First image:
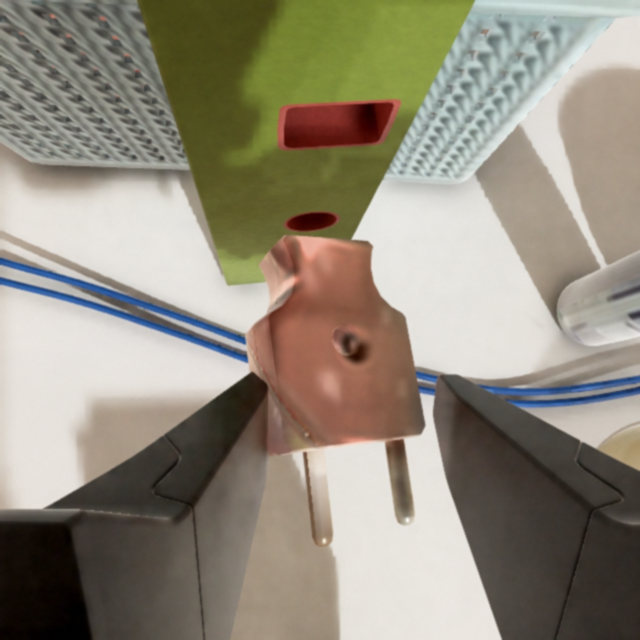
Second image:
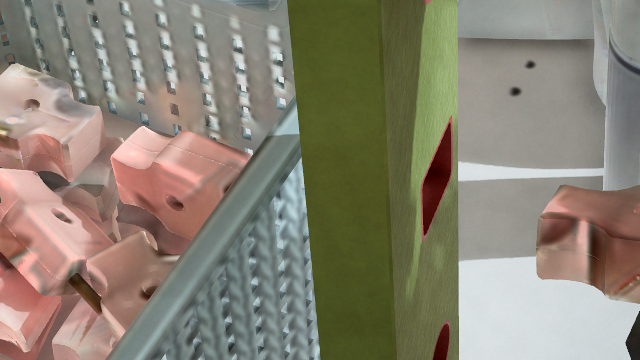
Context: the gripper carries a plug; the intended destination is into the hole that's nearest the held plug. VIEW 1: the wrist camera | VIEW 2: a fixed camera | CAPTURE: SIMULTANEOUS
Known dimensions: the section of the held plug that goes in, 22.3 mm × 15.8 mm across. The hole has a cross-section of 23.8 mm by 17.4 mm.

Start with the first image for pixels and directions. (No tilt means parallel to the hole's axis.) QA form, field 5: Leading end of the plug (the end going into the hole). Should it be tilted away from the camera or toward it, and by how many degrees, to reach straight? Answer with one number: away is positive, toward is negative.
-7°
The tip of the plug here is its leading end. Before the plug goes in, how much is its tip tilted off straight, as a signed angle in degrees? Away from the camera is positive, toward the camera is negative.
+7°
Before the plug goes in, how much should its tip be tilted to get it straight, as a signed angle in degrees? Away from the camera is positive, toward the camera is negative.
-7°
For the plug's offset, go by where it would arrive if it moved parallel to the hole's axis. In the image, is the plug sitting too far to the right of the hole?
No
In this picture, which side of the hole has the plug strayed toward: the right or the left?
It has strayed toward the left.
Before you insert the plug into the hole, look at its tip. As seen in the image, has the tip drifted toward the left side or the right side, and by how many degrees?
The left side, 2 degrees
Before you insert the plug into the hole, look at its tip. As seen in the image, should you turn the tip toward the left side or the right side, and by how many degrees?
The right side, 2 degrees
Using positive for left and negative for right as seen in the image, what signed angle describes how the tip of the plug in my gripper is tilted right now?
2°
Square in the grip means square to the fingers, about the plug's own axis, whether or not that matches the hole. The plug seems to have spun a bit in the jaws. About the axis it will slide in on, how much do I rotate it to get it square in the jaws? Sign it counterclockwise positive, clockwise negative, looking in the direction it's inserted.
23°
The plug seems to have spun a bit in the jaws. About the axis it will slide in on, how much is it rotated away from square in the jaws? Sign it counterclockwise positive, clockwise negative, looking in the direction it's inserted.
-23°
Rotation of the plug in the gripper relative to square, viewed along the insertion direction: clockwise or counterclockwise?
Clockwise
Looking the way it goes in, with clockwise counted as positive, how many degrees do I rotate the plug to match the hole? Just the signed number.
-20
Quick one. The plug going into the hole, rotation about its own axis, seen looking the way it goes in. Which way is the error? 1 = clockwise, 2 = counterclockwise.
1
